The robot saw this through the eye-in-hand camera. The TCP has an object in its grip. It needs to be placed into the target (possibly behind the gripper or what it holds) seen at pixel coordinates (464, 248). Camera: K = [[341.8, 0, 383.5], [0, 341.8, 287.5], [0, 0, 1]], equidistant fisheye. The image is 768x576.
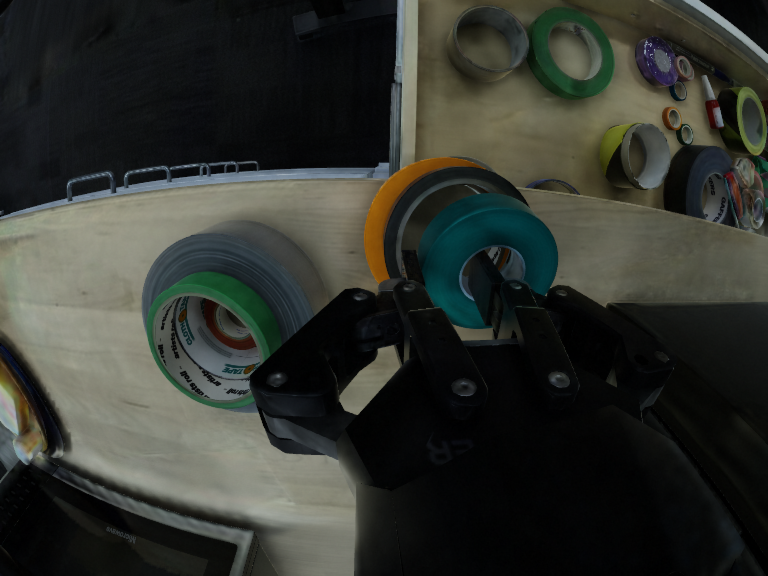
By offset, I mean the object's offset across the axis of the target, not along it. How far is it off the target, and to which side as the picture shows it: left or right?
7 mm to the right
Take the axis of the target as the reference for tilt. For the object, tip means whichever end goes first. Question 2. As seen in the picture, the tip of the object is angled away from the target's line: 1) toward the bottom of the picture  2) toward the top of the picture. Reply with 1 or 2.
2
